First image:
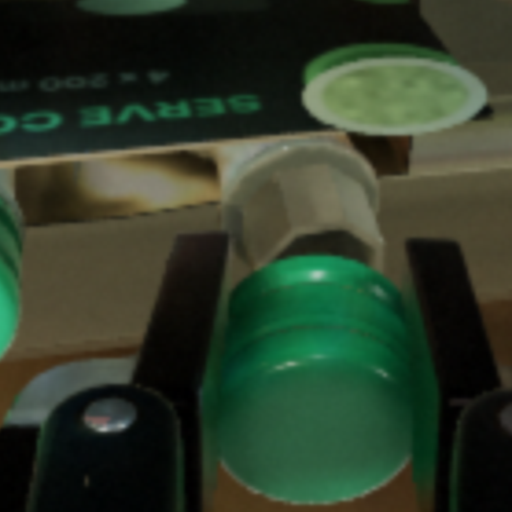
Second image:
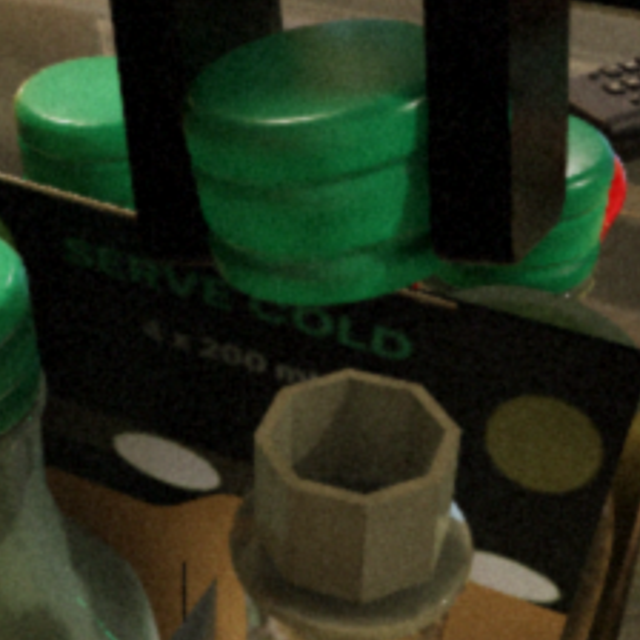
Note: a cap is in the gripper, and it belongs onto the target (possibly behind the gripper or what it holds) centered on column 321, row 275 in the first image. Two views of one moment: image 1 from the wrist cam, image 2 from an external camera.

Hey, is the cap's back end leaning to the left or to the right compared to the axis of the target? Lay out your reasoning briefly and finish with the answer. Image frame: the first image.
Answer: Leading end at [314, 327]
10 mm back along its center line: [314, 388]
If it were straight, that would be at [331, 386]
The difference has a component of 17.2 px to the left
At about 8.31 px/mm, that's 17.2 / 8.31 = 2.1 mm
Its back end leans asin(2.1 / 10) = 12° that way, so its leading end points to the right
So: Left
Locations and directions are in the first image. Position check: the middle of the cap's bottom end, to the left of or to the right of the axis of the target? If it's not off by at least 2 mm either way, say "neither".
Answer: Left
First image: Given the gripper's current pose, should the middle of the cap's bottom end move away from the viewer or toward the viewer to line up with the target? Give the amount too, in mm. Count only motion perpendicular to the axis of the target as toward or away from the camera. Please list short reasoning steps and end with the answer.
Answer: The first image: leading end at [314, 327], target at [321, 275]
The second image: leading end at [344, 237], target at [356, 432]
Let g be the gap along the axis, d the offset away from the first image's camera, and s the offset to the right in the first image
s ≈ -2.9 mm
In the first image it looks 5.8 mm out along the axis: 0.69 g + 0.72 d + 0.01 s = 5.8
In the second image it looks 18.5 mm out along the axis: 0.75 g - 0.66 d - 0.04 s = 18.5
Solving: g = 17.2 mm, d = -8.4 mm
So: Away, 8.4 mm
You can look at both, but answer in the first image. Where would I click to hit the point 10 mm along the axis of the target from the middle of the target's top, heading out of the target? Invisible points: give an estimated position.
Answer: [336, 325]
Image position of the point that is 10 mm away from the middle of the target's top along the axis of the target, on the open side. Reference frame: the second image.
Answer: [361, 352]
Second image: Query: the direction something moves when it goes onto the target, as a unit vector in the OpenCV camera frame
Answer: [0.01, 0.77, 0.64]
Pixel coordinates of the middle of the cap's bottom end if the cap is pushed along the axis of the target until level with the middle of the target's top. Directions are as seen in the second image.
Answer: [337, 377]
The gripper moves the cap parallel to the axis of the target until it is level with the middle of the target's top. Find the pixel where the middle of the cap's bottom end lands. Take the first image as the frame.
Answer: [289, 240]
